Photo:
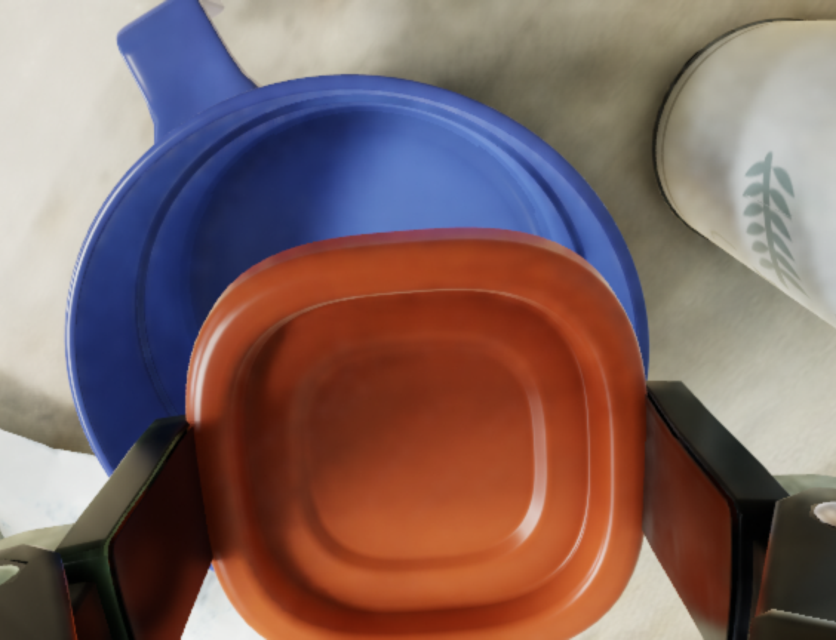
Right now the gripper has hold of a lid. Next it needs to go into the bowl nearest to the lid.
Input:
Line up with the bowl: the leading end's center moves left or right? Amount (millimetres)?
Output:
11.1 mm left
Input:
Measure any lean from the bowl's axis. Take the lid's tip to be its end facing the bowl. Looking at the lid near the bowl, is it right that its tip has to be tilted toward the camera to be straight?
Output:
Yes
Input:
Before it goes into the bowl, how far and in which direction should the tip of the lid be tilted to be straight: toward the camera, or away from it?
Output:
6.7° toward the camera
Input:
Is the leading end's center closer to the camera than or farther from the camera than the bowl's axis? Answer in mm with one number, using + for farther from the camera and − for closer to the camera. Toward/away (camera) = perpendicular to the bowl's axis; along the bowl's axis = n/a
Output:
0.0
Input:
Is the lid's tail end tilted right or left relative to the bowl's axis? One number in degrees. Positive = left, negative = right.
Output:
0.6
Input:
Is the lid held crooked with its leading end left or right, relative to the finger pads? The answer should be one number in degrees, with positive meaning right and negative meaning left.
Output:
-0.1
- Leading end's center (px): (419, 447)
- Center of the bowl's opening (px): (357, 379)
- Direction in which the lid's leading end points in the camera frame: [0.01, -0.25, 0.97]
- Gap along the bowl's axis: 22.8 mm
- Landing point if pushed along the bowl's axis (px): (418, 383)
